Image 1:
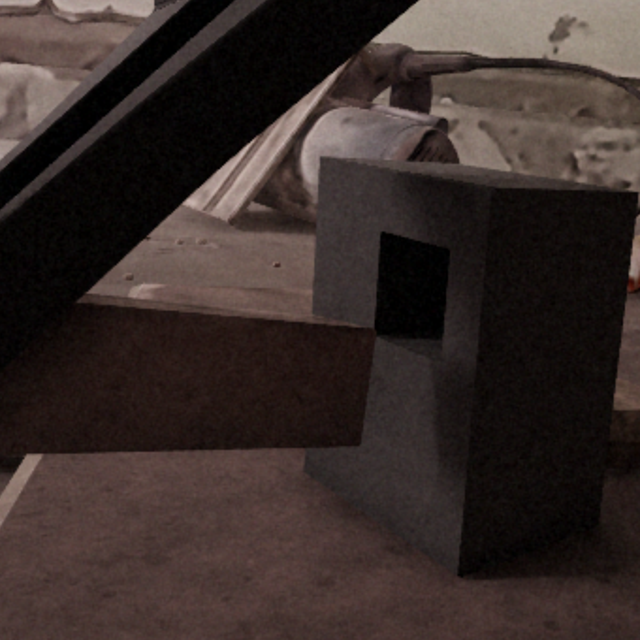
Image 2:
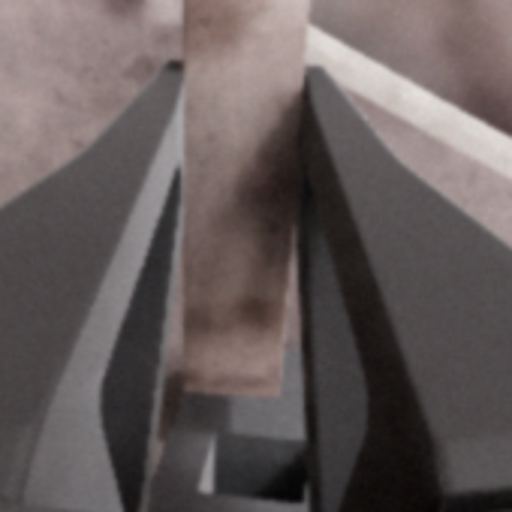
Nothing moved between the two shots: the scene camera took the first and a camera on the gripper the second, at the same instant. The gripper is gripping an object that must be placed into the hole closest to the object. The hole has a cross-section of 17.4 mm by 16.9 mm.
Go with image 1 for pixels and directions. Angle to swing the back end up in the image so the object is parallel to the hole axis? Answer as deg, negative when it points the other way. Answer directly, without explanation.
-9
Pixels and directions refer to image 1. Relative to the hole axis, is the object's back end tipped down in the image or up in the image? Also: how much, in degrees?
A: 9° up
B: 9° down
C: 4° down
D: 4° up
A
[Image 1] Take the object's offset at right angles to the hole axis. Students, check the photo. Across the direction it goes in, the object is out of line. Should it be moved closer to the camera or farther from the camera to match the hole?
Farther
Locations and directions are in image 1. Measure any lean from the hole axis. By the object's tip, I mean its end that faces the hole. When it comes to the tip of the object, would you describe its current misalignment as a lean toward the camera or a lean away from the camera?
Away
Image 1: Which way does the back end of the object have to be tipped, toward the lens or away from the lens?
Away from the lens
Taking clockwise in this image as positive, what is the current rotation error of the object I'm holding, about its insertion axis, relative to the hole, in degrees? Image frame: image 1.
-6°
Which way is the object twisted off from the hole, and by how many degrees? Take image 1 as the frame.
Counterclockwise, 6°
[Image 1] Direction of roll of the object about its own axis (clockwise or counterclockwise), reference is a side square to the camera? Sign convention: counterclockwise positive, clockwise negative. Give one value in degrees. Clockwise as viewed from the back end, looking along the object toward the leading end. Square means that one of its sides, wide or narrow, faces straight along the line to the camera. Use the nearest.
-8
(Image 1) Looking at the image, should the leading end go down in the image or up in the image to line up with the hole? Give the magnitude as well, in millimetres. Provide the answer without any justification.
11 mm up
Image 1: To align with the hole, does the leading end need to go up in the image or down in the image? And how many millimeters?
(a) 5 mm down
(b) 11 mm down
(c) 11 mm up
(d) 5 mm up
c
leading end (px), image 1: (338, 378)
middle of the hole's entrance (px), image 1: (409, 294)
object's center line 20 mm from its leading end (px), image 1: (196, 372)
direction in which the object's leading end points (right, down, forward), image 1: [0.71, 0.10, 0.70]
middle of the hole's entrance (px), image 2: (256, 466)
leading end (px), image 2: (234, 365)
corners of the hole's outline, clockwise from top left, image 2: (215, 431), (311, 441), (303, 503), (197, 491)
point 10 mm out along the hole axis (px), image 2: (259, 424)
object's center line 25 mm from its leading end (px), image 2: (238, 255)
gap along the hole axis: 15 mm
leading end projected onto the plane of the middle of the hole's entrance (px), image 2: (230, 429)
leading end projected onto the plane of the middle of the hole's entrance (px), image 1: (429, 365)
